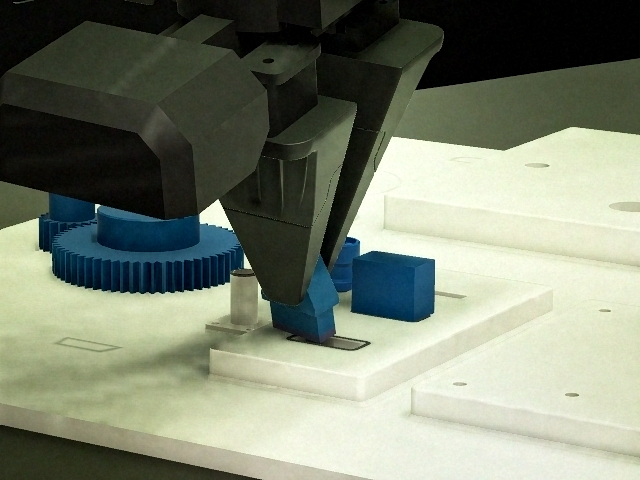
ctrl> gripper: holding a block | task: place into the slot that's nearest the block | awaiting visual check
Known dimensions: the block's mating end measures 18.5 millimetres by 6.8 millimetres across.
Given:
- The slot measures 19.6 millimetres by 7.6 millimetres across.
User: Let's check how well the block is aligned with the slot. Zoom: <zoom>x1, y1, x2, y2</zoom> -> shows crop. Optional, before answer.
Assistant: <zoom>220, 240, 430, 450</zoom>
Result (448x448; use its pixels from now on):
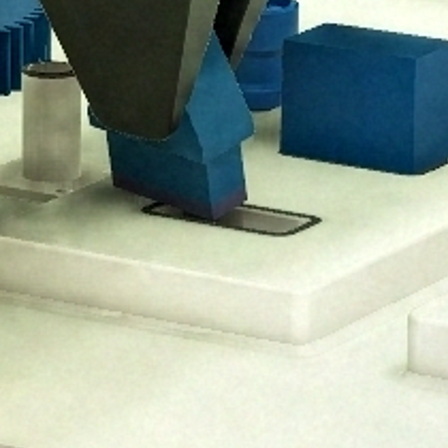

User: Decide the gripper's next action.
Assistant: Tilt the block's tail end 7° to the right and 13° away from the viewer, pivoting on its bottom. Turn it 12° anticlockwise, as seen from its tail end. Move the block 6.8 mm to the right and 4.7 mm toward the viewer. Then guide it straight in.
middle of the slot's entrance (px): (231, 214)
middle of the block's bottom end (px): (180, 193)
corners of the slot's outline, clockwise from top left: (153, 210), (183, 197), (309, 219), (280, 232)
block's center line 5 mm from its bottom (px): (175, 159)
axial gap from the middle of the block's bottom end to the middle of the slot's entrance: 1.6 mm
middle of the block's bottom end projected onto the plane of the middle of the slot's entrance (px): (180, 204)
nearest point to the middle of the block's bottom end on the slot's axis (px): (231, 203)
